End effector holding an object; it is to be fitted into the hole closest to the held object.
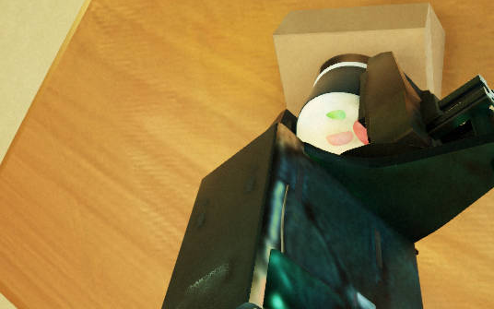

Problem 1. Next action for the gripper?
Tilt the object's rear end 5.4° to the far side, pivoting on its leading end. Then guide it straight in.

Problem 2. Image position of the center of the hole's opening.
(359,96)

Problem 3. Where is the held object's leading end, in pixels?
(357,102)

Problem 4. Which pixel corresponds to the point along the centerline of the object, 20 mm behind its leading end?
(349,128)

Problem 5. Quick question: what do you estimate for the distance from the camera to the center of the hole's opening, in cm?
20.7 cm

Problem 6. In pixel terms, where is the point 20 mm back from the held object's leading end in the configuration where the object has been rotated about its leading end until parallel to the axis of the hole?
(347,132)

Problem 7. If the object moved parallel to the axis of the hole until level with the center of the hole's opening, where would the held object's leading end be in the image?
(359,96)

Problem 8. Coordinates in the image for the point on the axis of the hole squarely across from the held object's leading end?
(357,101)
